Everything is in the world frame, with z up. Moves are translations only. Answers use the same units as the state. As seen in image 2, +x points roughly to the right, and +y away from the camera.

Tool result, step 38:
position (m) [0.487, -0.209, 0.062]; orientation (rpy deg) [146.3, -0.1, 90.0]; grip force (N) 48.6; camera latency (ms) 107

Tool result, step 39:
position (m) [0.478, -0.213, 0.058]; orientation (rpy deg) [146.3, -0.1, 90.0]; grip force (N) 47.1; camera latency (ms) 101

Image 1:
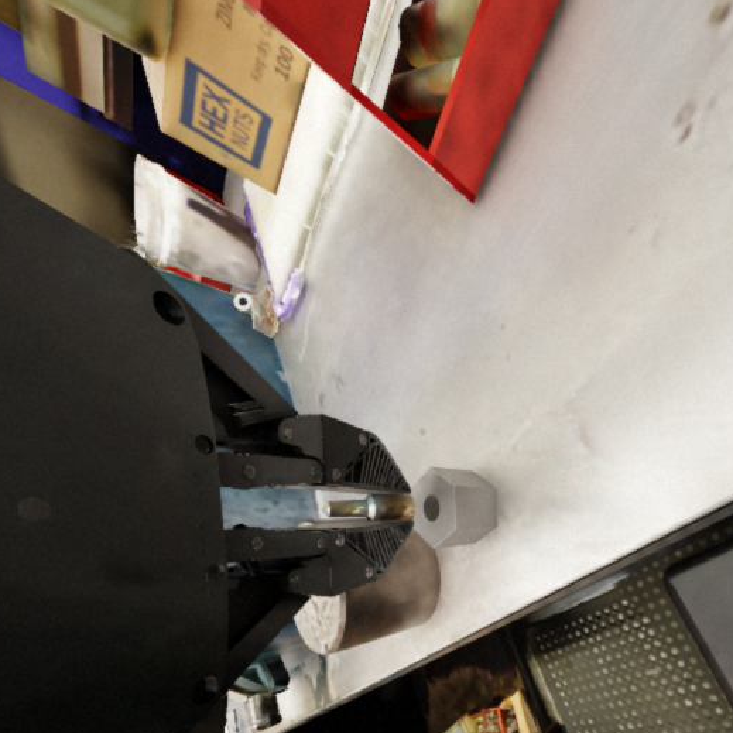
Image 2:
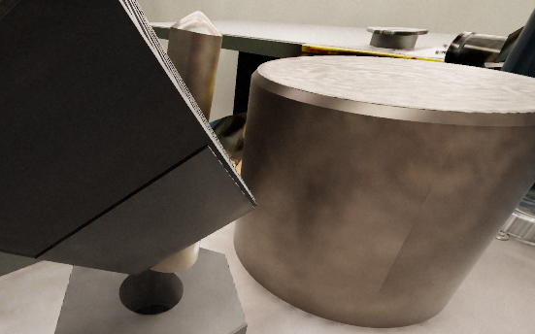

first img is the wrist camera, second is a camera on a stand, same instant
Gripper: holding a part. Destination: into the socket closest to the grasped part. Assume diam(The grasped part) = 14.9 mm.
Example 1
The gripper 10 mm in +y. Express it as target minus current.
[0.000, 0.010, 0.000]

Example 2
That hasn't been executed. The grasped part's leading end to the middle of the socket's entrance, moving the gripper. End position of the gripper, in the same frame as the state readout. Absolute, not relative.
[0.475, -0.212, 0.045]

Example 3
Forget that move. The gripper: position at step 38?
[0.487, -0.209, 0.062]

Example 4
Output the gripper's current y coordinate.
-0.213 m
